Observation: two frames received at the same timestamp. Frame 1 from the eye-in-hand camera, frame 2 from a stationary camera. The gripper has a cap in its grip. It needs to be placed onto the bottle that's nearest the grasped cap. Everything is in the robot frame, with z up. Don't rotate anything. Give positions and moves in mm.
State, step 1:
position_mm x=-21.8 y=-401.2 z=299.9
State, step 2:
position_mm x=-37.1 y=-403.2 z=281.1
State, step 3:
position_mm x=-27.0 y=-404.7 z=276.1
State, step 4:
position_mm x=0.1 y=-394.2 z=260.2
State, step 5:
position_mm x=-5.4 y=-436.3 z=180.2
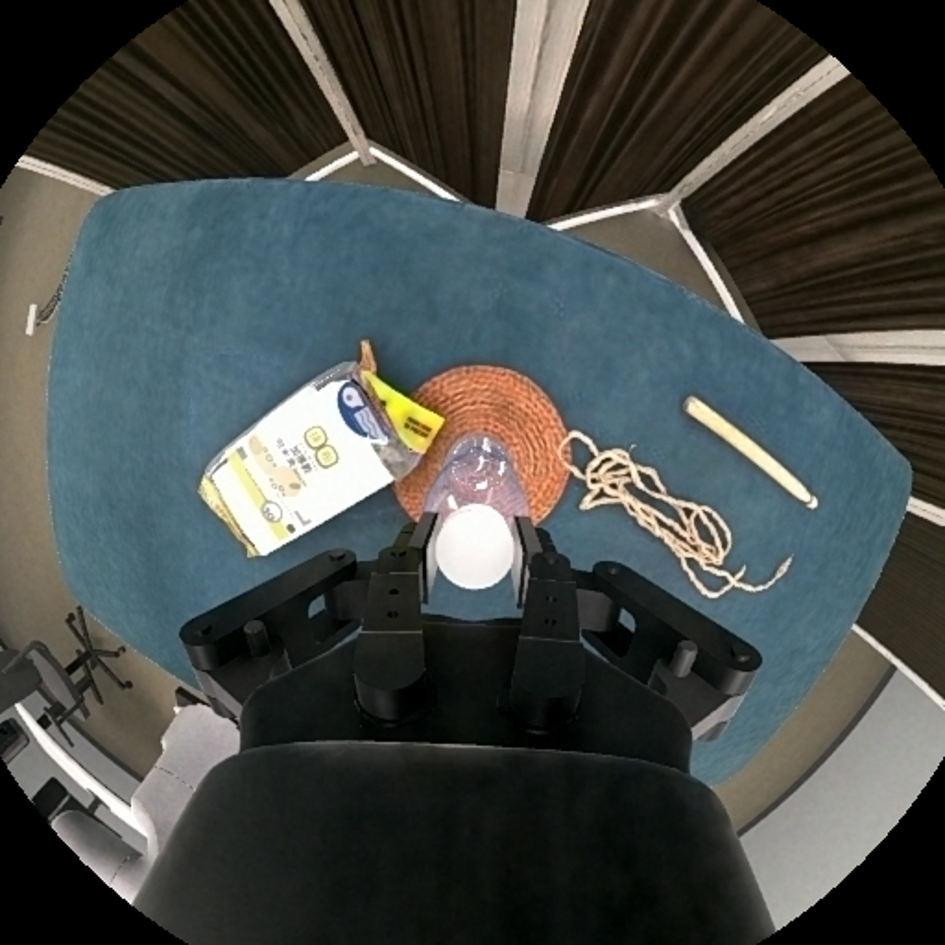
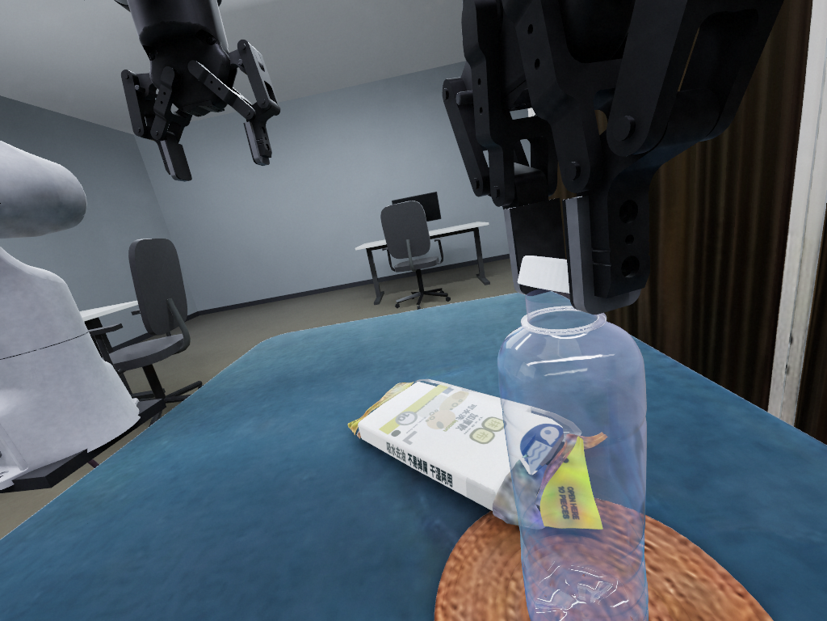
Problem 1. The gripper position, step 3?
x=-27.0 y=-404.7 z=276.1

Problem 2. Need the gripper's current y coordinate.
-436.3 mm
